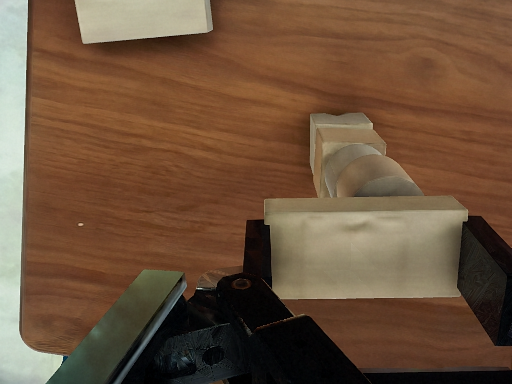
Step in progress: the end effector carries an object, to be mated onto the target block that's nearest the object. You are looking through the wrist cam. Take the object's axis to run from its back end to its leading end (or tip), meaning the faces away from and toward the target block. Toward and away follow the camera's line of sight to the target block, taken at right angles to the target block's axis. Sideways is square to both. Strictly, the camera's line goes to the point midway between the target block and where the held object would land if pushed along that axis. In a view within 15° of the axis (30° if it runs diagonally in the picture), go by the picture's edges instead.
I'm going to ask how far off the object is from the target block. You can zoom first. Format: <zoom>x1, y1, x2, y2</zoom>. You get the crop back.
<zoom>160, 74, 470, 384</zoom>
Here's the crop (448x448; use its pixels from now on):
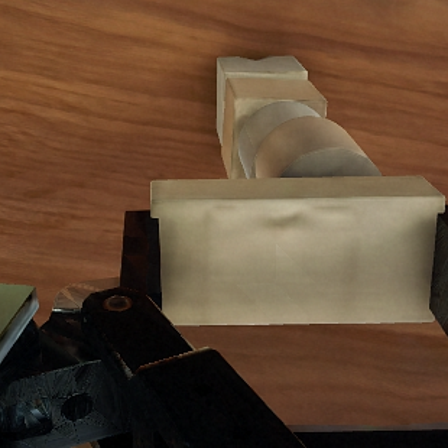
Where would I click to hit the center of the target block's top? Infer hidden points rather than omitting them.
(329, 204)
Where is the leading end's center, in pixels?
(283, 237)
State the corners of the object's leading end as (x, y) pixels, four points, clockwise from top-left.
(150, 179), (422, 174), (412, 292), (153, 296)
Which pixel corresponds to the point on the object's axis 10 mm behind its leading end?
(291, 253)
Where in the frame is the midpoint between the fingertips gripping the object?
(286, 239)
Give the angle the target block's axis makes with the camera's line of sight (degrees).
25
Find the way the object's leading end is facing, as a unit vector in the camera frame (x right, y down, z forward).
[0.02, -0.27, 0.96]
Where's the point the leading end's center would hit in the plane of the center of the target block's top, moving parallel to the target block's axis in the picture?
(274, 213)
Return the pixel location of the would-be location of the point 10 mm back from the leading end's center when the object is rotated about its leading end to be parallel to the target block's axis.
(291, 256)
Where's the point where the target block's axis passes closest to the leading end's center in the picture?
(342, 227)
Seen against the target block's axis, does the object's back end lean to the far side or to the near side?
near side
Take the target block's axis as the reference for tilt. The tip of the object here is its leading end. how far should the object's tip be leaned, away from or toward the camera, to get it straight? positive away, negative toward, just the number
-3°
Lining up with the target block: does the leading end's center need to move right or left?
right
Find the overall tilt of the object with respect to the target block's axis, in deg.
3
